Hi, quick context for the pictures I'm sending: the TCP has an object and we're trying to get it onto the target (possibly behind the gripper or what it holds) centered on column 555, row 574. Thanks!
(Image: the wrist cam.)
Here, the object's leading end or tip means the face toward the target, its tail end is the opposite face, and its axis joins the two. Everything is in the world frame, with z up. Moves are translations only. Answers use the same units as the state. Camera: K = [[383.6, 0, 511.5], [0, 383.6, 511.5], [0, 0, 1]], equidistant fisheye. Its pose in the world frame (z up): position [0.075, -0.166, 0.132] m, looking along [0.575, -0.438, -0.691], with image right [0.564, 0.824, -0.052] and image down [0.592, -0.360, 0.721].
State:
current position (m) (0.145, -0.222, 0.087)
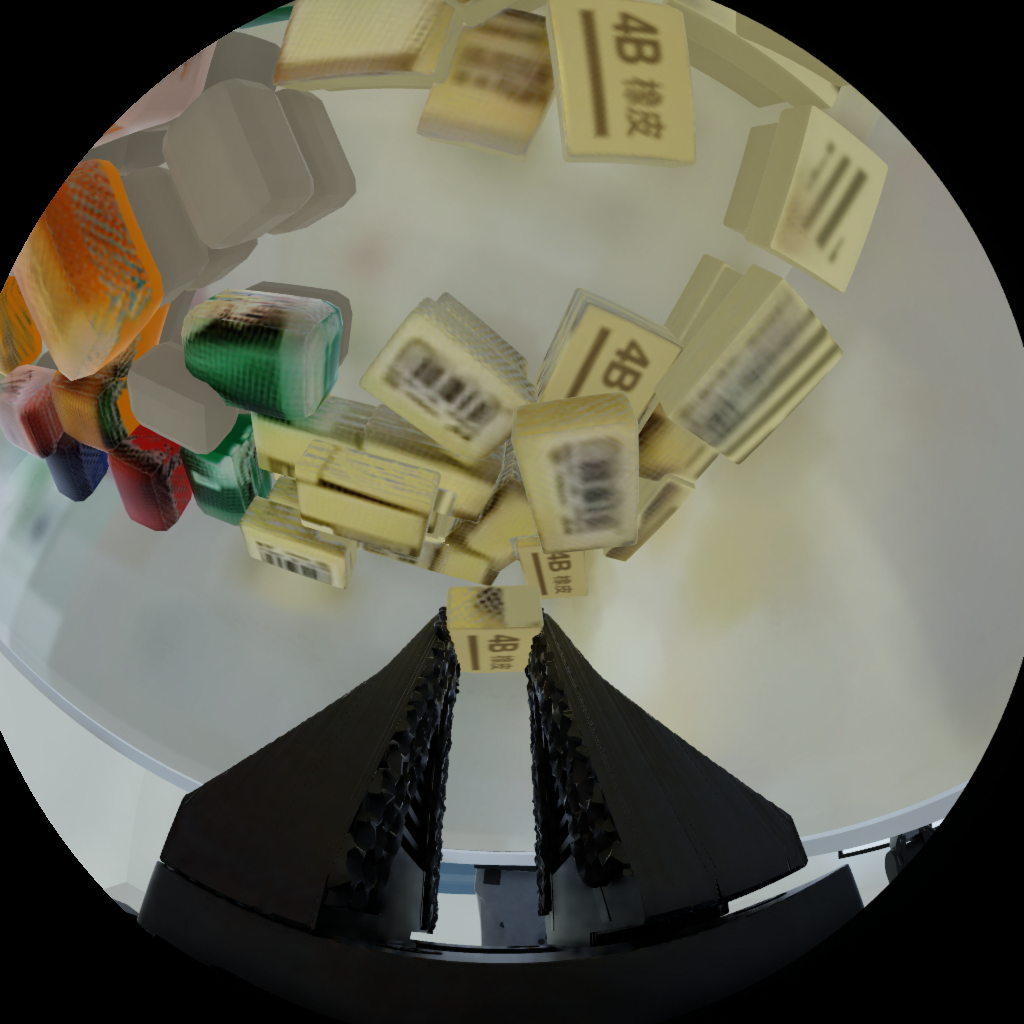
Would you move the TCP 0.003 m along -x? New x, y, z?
(0.142, -0.222, 0.087)
